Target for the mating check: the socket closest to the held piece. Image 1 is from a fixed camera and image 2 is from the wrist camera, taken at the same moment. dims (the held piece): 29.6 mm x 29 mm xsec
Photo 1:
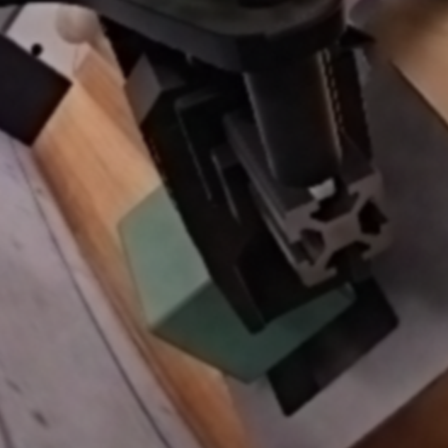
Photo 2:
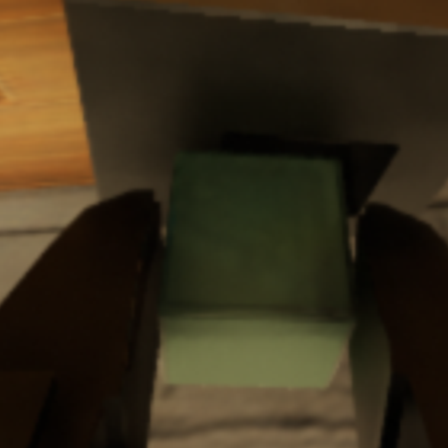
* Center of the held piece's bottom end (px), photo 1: (276, 294)
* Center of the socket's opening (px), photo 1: (310, 313)
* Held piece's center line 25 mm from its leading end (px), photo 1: (199, 238)
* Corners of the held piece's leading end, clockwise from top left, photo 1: (204, 287), (301, 206), (361, 300), (248, 389)
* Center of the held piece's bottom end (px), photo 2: (253, 196)
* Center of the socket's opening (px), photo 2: (297, 179)
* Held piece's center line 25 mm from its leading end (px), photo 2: (252, 326)
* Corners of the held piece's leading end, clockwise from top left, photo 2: (174, 146), (341, 153), (318, 239), (177, 233)
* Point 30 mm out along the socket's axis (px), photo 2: (303, 347)
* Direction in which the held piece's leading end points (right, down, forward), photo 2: [0.00, -0.69, 0.72]
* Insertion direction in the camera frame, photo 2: [0.01, -0.79, 0.61]
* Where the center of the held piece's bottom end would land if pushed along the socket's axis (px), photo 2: (253, 186)
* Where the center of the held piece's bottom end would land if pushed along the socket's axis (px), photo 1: (283, 297)
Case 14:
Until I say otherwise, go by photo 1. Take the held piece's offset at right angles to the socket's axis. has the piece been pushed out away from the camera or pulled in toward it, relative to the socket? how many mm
pushed out away from the camera, 9.0 mm
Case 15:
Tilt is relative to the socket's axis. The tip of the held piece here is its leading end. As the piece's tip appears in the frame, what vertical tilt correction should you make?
Tip tilted up
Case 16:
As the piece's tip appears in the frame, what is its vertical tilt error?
Tip tilted down
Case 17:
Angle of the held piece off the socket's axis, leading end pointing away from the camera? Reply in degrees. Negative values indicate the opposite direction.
4
